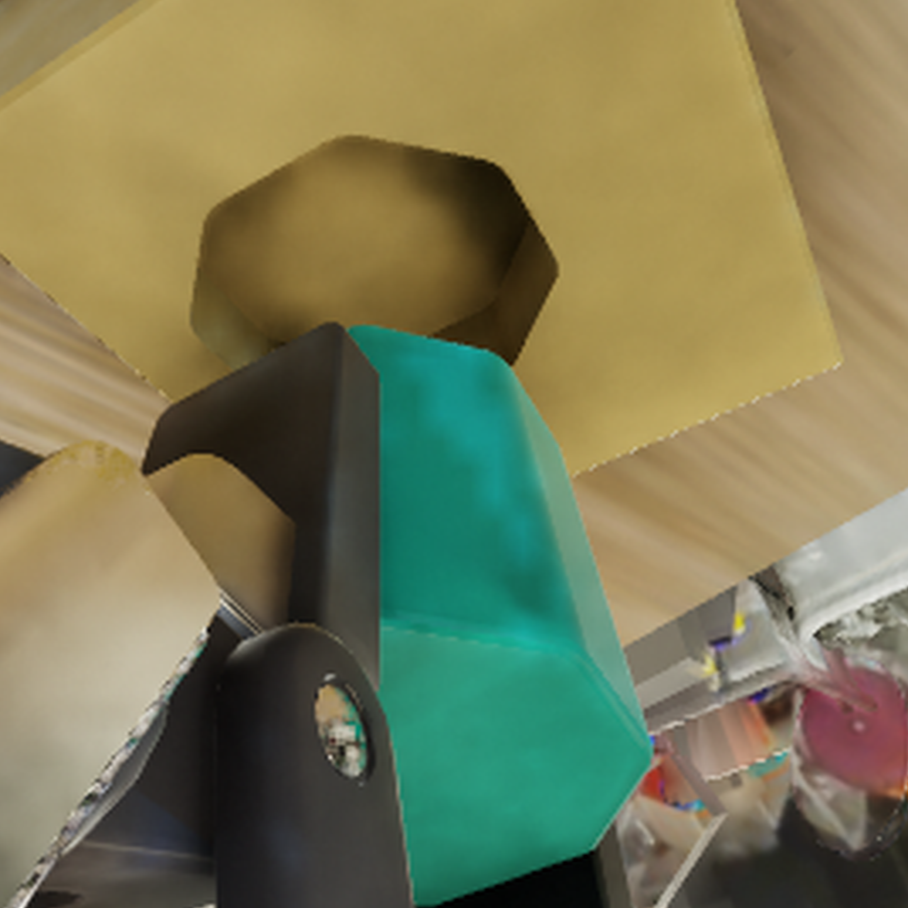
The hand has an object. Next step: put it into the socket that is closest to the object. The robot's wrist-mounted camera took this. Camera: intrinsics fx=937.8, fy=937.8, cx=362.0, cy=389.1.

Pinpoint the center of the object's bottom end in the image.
[386, 469]

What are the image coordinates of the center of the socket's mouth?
[373, 298]

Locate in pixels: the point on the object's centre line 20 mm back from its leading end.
[392, 600]

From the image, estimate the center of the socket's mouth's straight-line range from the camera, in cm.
10.3 cm

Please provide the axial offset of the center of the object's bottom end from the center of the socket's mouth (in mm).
10

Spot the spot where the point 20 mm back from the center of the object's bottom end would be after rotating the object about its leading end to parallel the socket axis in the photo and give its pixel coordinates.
[408, 624]

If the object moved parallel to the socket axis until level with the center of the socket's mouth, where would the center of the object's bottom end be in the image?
[377, 405]

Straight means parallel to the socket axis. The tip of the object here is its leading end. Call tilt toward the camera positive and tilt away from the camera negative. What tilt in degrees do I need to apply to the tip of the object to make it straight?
+12°

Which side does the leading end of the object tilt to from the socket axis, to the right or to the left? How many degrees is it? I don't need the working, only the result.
3 deg right

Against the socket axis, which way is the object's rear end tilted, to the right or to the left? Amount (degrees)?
3 deg left

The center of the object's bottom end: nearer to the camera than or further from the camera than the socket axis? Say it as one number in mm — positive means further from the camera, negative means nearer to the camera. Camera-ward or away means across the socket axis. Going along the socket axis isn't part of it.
+17

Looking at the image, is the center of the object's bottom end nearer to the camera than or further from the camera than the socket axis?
Further
